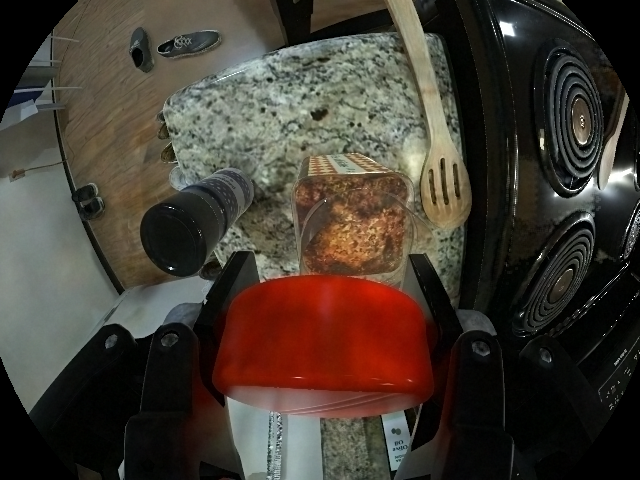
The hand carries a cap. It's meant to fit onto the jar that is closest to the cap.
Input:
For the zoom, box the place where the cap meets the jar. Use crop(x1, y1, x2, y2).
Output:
crop(120, 90, 510, 480)
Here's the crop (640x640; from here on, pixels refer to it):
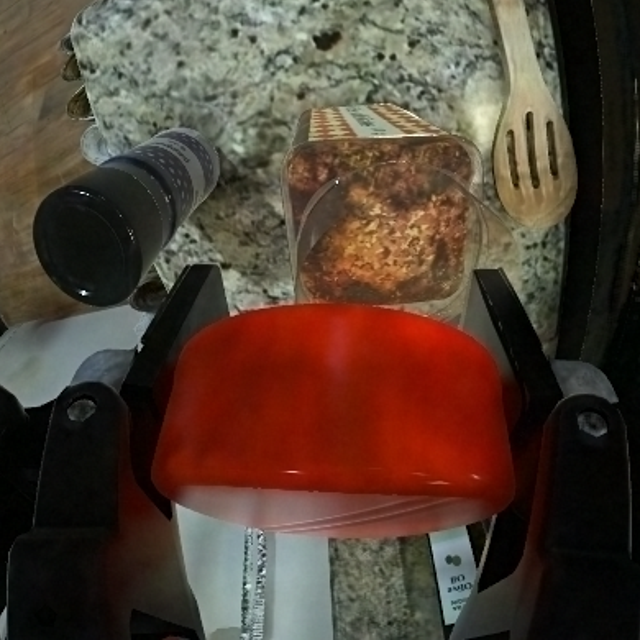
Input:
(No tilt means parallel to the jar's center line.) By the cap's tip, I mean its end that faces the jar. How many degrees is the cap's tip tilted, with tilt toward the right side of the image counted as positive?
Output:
9°
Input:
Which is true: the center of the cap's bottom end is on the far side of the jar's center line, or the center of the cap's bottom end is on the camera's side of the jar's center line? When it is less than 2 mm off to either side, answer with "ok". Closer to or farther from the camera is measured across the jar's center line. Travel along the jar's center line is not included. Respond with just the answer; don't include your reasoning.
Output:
far side
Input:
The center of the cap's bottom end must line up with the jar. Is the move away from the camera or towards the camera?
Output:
towards
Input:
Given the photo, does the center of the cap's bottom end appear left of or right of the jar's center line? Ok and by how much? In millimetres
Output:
left, 18.8 mm
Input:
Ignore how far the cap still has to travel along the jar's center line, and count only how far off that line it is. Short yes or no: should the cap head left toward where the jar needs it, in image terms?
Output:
No
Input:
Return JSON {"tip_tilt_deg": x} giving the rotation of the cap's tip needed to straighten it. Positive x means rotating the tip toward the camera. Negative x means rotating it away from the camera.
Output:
{"tip_tilt_deg": -13}
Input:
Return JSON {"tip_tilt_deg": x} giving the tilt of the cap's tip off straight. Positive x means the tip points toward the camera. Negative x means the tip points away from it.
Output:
{"tip_tilt_deg": 13}
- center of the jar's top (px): [415, 306]
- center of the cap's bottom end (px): [337, 402]
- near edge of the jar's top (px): [396, 192]
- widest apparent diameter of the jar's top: 235 px
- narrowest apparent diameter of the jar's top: 189 px
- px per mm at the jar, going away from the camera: 3.7
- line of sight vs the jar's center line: 38°
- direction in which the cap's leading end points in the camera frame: [0.06, -0.66, 0.75]
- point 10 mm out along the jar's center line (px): [427, 335]
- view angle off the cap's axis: 64°
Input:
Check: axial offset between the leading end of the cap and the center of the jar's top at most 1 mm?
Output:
no
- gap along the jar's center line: 18.8 mm
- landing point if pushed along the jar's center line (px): [331, 336]
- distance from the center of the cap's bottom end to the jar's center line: 19.1 mm
